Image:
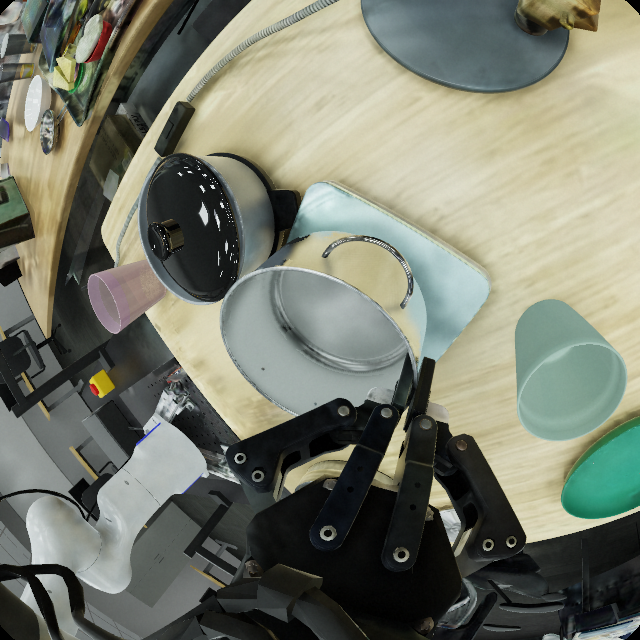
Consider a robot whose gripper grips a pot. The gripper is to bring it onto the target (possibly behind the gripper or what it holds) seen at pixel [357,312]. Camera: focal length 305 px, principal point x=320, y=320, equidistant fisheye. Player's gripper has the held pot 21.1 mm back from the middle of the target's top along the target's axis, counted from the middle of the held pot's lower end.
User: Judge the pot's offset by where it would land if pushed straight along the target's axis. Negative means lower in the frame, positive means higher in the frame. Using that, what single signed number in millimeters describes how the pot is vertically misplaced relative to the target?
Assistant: +13.3 mm
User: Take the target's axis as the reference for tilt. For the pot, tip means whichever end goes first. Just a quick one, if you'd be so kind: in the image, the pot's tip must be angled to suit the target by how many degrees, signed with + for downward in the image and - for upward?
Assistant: +10°
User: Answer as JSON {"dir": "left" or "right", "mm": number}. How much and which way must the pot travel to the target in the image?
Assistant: {"dir": "right", "mm": 3.7}
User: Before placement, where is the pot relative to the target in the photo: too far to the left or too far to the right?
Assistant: It's too far to the left.
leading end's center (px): x=343, y=306
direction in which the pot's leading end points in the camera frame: [0.39, -0.59, 0.71]
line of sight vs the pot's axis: 40 degrees
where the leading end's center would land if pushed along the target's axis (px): x=353, y=295
